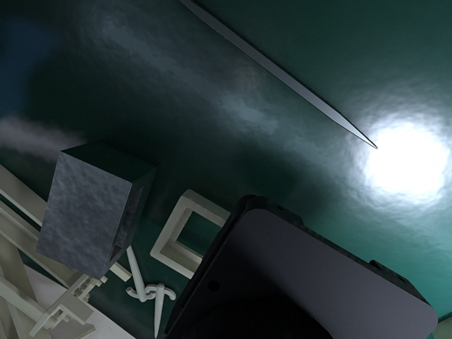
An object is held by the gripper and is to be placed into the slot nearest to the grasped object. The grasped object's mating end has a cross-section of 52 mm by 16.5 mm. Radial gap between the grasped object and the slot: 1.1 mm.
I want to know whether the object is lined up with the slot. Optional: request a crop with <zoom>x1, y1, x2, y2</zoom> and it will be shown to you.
<zoom>60, 100, 270, 310</zoom>
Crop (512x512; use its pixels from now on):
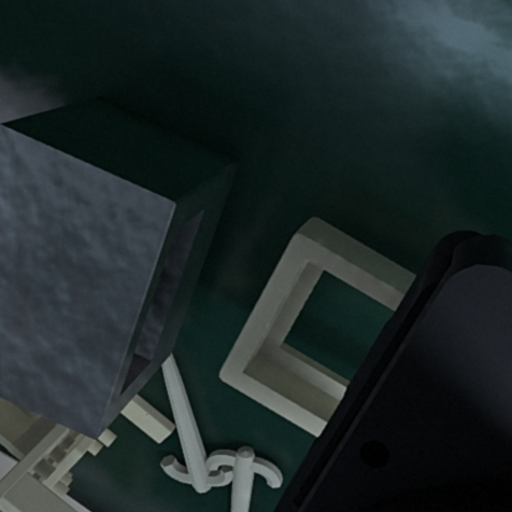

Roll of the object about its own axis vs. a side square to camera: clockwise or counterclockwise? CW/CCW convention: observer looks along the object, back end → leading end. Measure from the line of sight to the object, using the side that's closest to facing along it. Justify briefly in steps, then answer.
Across its leading end, its midline runs from (227, 363) to (304, 222)
Square to the camera, that would run from (214, 375) to (311, 219)
So it's rolled about 29° counterclockwise
=> counterclockwise

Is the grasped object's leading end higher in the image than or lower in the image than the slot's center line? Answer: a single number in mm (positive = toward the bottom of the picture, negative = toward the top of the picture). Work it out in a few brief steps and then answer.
Leading end at (264, 295), slot at (162, 302)
Gap along the axis ≈ 24.5 mm
Pushed straight in, it lands at (188, 260)
Its miss has a component of 48.3 px toward the top of the picture
Scale that way ≈ 3.65 px/mm
Offset = 48.3 / 3.65 = 13.2 mm
=> -13.2

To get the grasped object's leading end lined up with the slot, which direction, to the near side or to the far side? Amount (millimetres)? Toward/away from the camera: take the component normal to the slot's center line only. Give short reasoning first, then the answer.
Leading end at (264, 295), slot at (162, 302)
Gap along the axis ≈ 24.5 mm
Pushed straight in, it lands at (188, 260)
Its miss has a component of 3.6 px to the far side
Scale that way ≈ 0.85 px/mm
Offset = 3.6 / 0.85 = 4.2 mm
=> 4.2 mm to the near side

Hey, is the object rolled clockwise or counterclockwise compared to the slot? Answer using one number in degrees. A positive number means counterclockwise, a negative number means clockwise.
-3

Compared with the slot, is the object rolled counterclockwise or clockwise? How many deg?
3° clockwise

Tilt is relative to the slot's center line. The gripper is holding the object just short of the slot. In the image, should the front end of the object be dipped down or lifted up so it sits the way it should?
down

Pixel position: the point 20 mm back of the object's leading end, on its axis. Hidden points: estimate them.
(323, 329)

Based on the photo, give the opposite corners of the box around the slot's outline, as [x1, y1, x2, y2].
[119, 208, 204, 397]

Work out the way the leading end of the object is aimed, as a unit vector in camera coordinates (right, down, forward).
[-0.86, -0.50, 0.02]
